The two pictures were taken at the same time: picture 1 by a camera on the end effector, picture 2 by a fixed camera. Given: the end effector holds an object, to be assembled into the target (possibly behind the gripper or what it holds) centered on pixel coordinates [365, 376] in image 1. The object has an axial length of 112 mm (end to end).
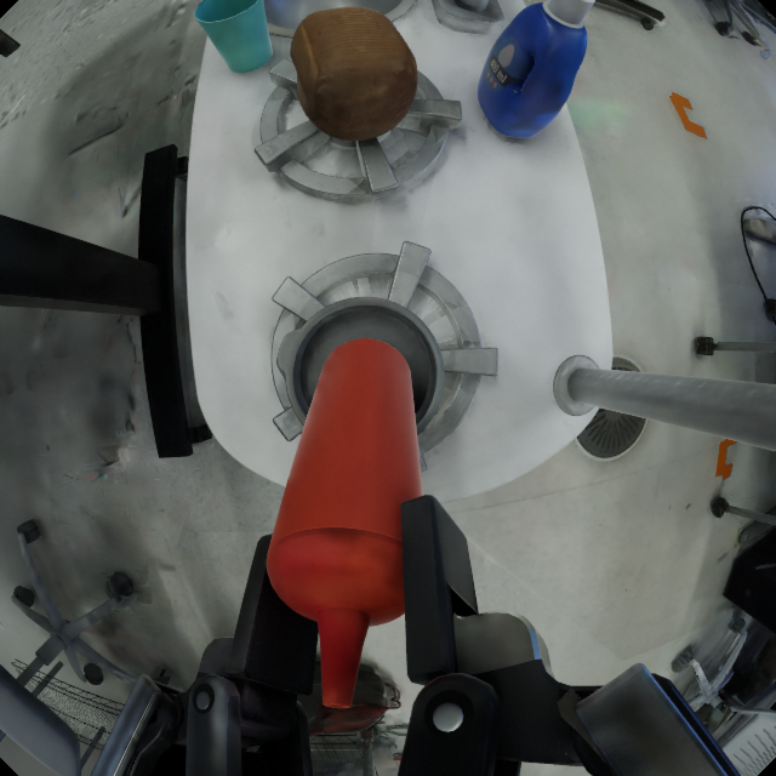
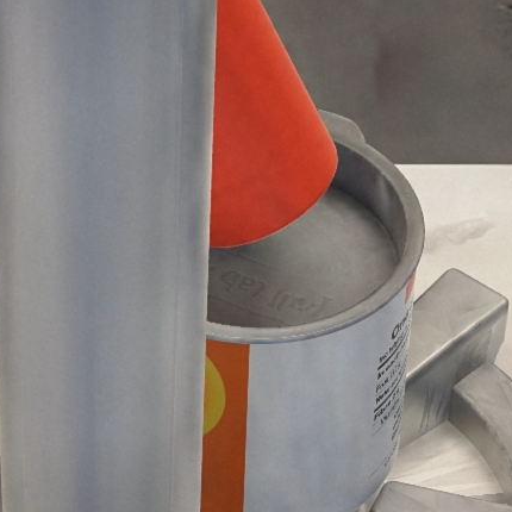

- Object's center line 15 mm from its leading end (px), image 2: [226, 132]
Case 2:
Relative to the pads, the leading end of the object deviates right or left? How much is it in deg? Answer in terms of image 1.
Left, 1 degree
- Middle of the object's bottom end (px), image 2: [259, 191]
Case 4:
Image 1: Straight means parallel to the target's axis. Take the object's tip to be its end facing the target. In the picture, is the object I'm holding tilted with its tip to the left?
No
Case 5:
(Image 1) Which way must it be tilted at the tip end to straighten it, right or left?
left
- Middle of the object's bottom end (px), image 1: [366, 377]
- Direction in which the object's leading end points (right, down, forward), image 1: [0.00, -0.53, 0.85]
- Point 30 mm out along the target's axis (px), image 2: [259, 102]
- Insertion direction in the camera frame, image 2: [-0.01, 0.77, 0.64]
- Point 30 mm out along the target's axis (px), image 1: [364, 383]
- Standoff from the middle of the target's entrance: 8.5 mm
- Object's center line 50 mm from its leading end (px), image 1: [356, 469]
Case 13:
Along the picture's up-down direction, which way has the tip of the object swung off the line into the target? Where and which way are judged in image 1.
Upward
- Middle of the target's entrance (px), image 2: [256, 222]
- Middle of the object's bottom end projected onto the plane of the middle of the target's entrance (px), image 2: [258, 224]
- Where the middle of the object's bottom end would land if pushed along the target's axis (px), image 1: [366, 375]
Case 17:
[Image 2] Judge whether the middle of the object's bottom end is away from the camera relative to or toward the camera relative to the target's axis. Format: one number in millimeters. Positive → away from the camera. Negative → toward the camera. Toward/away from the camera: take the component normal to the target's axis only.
-0.6
